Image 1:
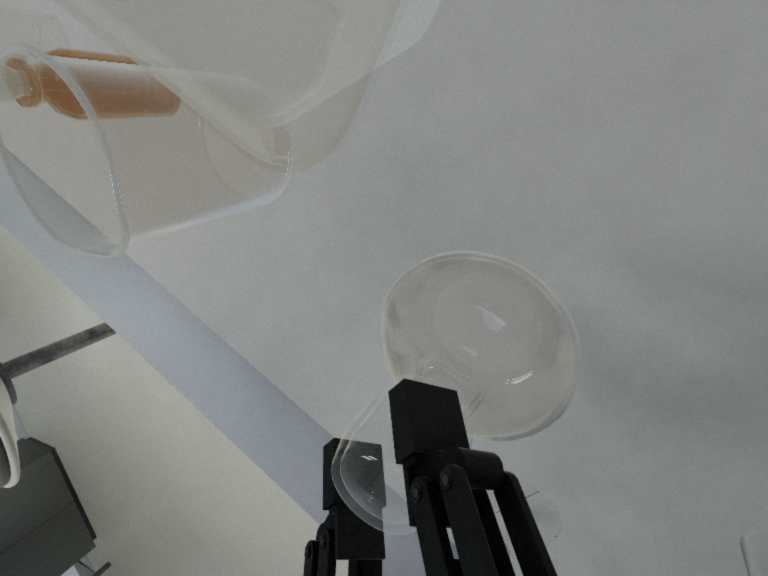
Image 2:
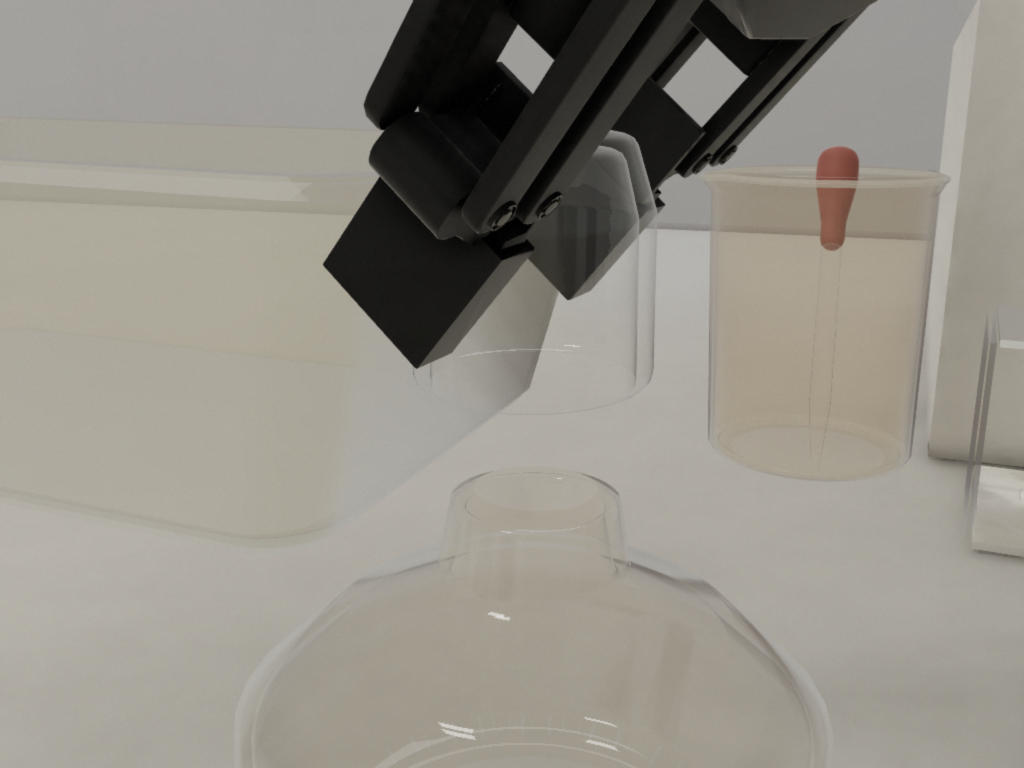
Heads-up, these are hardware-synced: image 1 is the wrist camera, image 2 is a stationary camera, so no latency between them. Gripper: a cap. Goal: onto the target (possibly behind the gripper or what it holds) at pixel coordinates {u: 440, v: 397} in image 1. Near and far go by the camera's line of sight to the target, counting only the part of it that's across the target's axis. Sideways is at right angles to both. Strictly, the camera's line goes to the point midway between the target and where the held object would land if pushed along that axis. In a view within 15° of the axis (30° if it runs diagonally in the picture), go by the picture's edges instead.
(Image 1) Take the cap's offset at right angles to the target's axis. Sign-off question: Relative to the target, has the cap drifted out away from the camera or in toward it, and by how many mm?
In toward the camera, 2.1 mm
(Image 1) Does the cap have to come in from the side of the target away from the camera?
No
